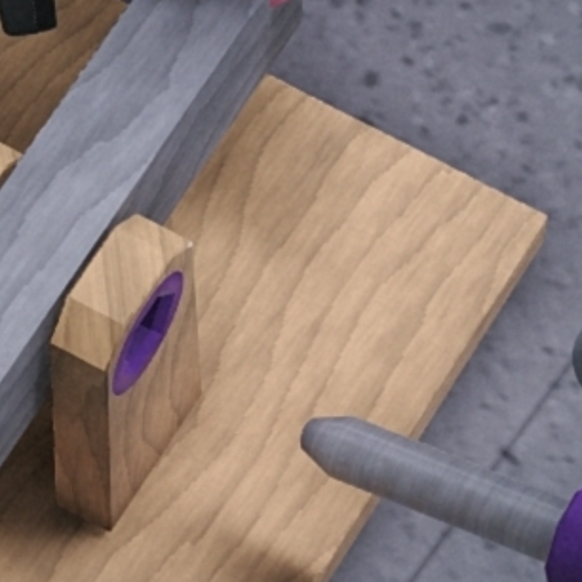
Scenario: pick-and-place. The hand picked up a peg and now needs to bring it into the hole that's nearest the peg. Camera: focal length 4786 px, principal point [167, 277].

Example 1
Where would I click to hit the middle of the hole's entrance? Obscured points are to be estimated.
[146, 332]
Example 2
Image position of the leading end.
[306, 432]
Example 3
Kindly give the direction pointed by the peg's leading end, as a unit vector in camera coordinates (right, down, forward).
[-0.86, -0.33, 0.39]
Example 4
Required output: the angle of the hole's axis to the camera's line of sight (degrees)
76°
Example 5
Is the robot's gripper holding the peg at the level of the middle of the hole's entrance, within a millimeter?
No
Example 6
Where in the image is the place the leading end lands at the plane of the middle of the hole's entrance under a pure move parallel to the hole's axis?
[153, 351]
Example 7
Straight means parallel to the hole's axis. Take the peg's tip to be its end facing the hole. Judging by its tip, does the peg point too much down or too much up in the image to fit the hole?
down
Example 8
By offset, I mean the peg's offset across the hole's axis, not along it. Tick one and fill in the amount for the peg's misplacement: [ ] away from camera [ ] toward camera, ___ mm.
Away from camera, 8 mm
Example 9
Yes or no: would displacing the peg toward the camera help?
Yes
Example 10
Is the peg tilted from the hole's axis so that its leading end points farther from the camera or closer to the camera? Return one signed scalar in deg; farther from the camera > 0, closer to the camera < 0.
9
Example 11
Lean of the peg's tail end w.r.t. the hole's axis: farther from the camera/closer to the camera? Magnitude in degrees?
Closer, 9°
